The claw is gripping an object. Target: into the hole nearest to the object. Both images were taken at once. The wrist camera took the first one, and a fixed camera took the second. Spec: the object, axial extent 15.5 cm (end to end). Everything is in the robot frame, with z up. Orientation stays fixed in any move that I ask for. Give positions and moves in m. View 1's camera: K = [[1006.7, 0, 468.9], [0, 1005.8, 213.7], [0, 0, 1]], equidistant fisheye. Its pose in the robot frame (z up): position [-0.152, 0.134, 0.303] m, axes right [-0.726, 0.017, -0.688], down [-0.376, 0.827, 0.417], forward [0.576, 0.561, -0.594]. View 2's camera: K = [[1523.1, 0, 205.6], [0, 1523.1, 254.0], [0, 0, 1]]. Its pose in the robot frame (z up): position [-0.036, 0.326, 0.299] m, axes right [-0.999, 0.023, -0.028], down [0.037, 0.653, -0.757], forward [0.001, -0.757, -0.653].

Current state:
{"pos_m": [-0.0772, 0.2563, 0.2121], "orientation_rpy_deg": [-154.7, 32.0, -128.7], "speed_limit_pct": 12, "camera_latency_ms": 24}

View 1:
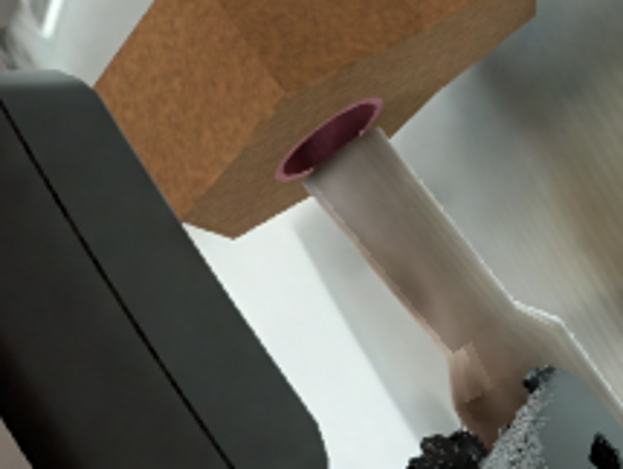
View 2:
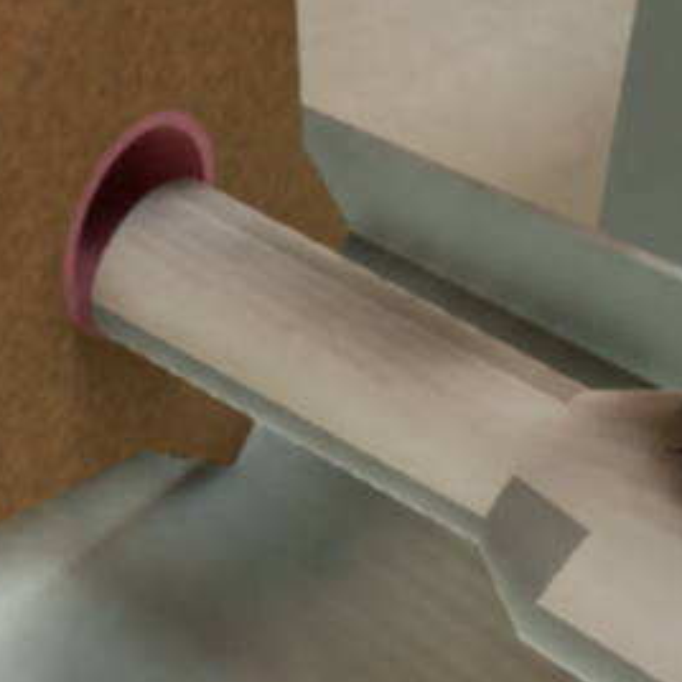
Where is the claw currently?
[-0.0772, 0.2563, 0.2121]

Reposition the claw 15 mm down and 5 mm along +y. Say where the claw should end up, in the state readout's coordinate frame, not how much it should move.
[-0.0772, 0.2613, 0.1971]
